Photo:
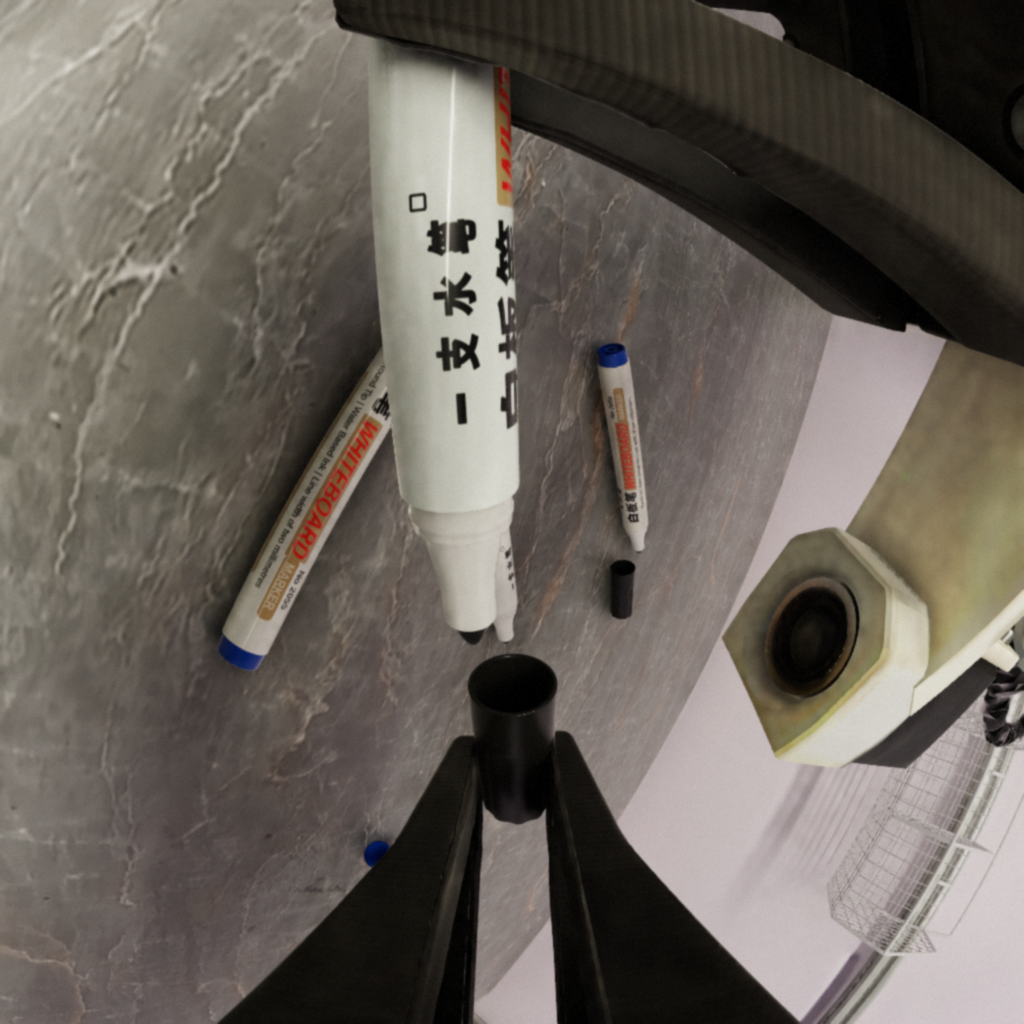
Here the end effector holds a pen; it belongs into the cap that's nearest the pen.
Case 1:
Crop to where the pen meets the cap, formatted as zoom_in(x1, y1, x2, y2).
zoom_in(270, 460, 640, 830)
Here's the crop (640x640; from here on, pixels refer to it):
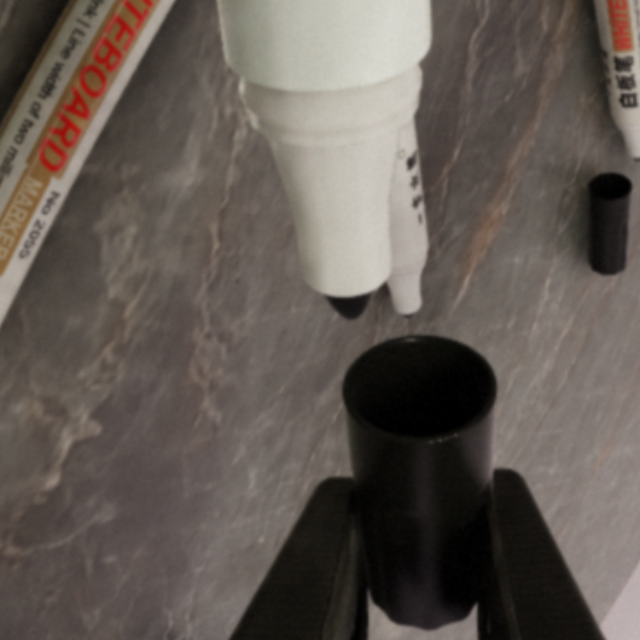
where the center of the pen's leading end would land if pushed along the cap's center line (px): [361, 414]
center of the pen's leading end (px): [351, 316]
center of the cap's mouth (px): [419, 384]
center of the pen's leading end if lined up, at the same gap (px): [416, 286]
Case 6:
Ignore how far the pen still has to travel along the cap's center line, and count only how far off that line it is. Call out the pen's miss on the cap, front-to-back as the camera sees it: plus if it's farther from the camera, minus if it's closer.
-3.4 mm
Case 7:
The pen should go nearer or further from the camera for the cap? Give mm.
Further, 3.4 mm.
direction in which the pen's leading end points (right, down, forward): [0.03, 0.89, 0.46]
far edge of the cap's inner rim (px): [415, 340]
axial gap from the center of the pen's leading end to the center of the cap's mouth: 11.5 mm
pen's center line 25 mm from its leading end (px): [326, 27]
